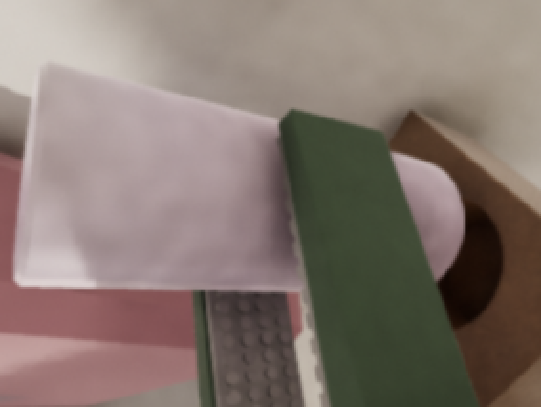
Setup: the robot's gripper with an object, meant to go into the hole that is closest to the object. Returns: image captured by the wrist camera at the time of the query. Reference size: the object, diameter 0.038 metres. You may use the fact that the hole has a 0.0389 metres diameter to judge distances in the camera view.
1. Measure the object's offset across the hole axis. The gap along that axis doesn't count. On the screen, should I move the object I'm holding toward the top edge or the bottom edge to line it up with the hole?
bottom
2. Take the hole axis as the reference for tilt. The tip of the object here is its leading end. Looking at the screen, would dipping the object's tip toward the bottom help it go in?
Yes
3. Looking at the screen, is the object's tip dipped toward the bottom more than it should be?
No
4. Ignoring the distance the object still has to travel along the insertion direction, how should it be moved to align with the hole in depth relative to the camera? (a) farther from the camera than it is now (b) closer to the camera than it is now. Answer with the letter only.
b
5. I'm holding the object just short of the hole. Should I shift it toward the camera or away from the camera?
I should shift it toward the camera.
